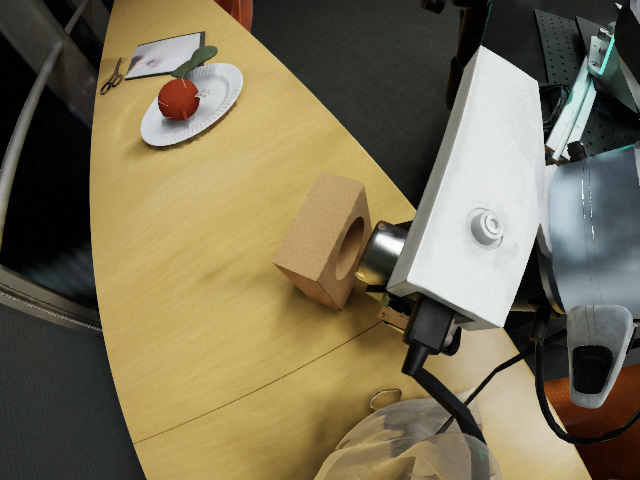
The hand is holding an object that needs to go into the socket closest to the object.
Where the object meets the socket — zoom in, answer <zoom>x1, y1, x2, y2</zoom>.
<zoom>310, 180, 440, 310</zoom>
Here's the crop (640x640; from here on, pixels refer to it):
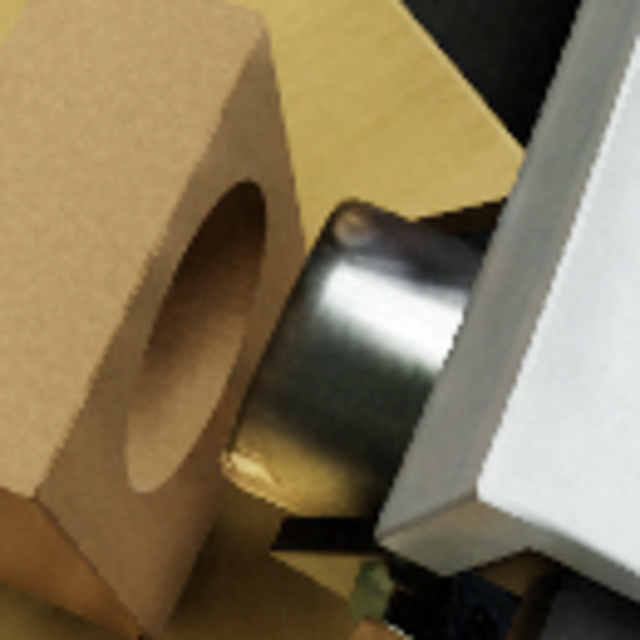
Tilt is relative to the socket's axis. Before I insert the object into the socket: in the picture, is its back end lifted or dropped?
Dropped
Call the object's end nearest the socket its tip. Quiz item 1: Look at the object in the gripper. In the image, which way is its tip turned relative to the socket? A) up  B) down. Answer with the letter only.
A
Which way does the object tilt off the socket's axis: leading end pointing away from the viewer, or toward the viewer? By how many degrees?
10 degrees toward
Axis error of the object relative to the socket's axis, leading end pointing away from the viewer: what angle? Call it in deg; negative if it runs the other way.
-10
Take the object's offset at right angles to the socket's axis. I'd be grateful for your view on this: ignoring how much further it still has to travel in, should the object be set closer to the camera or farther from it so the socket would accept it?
closer
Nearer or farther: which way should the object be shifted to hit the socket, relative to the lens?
Nearer
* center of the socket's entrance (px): (200, 337)
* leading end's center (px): (279, 332)
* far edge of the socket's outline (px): (238, 350)
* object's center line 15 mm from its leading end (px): (353, 366)
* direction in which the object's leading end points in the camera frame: [-0.89, -0.41, 0.19]
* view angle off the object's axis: 87 degrees
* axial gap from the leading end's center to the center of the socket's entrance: 10.9 mm
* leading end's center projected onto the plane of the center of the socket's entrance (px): (225, 313)
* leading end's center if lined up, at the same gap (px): (256, 358)
